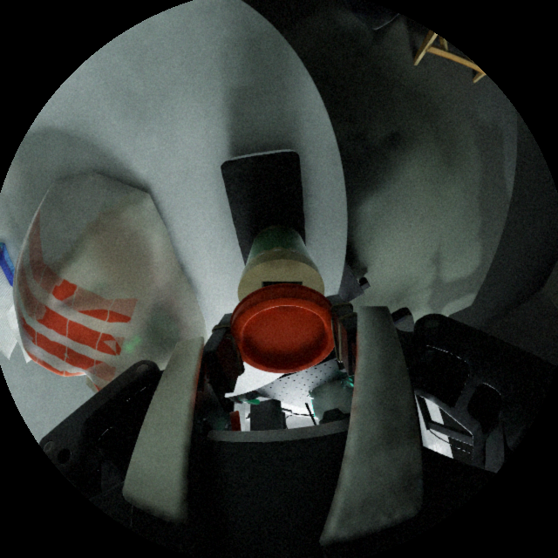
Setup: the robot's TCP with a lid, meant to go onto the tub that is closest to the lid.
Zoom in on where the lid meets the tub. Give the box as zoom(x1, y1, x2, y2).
zoom(180, 220, 360, 400)
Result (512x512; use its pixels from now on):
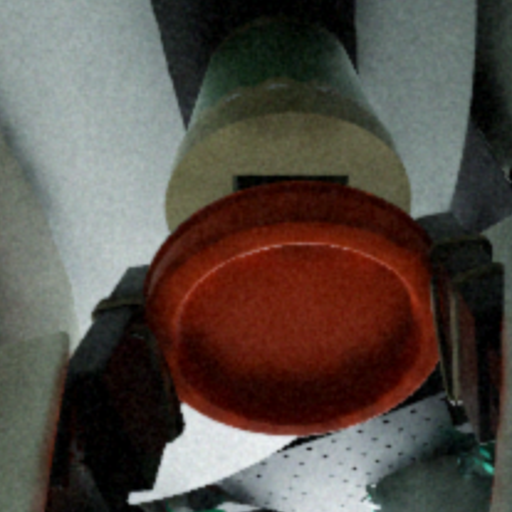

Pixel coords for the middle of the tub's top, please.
[289, 216]

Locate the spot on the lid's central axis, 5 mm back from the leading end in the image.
[298, 336]

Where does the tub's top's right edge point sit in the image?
[412, 206]

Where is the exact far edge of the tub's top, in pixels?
[295, 293]

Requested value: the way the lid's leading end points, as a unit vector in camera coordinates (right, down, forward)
[-0.03, -0.45, 0.89]

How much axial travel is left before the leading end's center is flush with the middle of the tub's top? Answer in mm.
20 mm

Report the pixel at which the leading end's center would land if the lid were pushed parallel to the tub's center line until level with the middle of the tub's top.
[289, 232]

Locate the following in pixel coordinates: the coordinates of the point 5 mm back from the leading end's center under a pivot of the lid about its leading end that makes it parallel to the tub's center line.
[298, 340]

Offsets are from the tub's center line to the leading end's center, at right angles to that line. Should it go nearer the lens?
Yes

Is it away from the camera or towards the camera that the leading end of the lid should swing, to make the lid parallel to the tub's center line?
towards

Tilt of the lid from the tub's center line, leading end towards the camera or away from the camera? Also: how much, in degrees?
13° away
